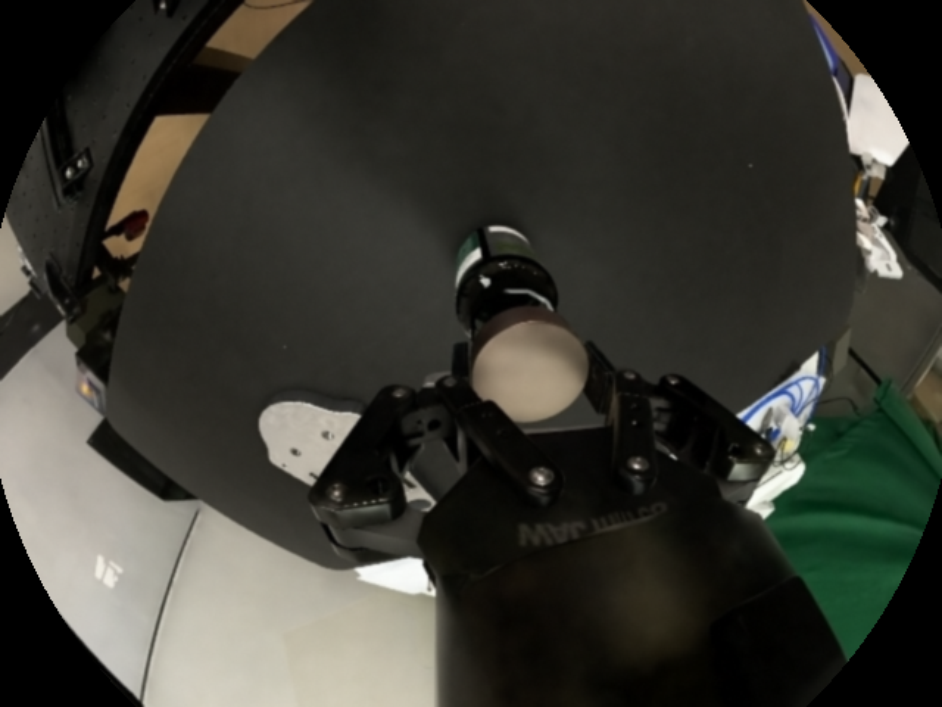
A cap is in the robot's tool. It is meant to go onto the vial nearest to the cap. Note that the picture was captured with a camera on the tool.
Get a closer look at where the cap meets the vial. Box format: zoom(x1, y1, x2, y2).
zoom(430, 280, 640, 490)
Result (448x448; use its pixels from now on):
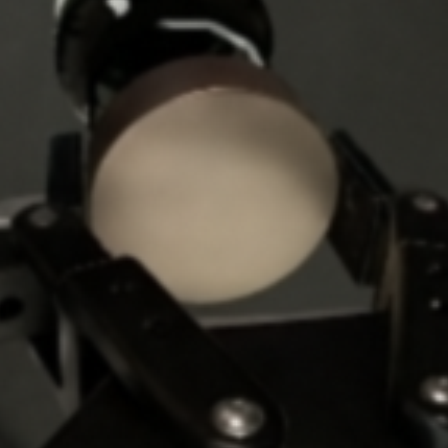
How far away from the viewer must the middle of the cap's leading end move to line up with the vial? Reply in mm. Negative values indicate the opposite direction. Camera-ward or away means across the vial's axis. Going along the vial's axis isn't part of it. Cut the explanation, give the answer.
-3.4
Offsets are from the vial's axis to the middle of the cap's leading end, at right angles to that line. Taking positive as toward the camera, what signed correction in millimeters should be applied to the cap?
+3.4 mm
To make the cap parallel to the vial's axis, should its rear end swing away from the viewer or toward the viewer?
away
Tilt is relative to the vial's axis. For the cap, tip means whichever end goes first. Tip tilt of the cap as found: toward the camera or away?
As found, the tip is tilted 5° away from the camera.
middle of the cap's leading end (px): [203, 163]
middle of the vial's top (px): [180, 105]
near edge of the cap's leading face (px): [174, 59]
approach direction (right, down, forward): [-0.03, -0.57, 0.82]
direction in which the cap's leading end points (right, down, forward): [-0.03, -0.50, 0.86]
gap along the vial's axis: 21.6 mm
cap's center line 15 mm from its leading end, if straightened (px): [214, 204]
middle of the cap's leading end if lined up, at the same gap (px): [193, 154]
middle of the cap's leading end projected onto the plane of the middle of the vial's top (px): [189, 114]
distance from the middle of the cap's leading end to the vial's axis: 3.8 mm
